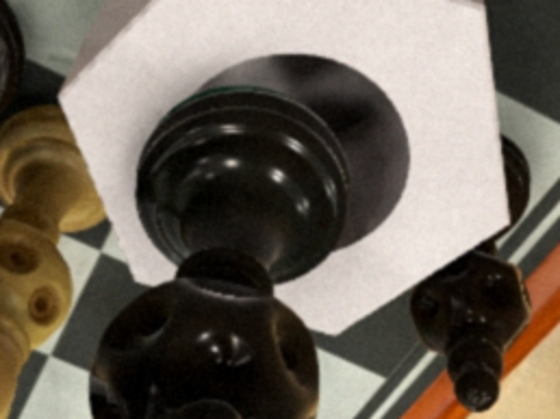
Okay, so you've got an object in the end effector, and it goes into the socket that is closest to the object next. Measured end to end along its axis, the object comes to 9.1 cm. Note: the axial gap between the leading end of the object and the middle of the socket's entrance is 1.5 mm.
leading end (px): (243, 179)
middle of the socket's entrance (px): (287, 163)
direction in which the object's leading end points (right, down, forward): [0.12, -0.67, 0.74]
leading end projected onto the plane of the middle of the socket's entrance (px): (244, 173)
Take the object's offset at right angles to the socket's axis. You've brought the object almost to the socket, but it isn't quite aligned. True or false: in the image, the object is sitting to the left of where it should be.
True
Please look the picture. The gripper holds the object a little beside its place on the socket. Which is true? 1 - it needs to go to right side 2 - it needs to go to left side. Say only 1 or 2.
1
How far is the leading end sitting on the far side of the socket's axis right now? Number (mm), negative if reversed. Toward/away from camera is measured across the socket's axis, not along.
3.0
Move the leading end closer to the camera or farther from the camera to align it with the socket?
closer
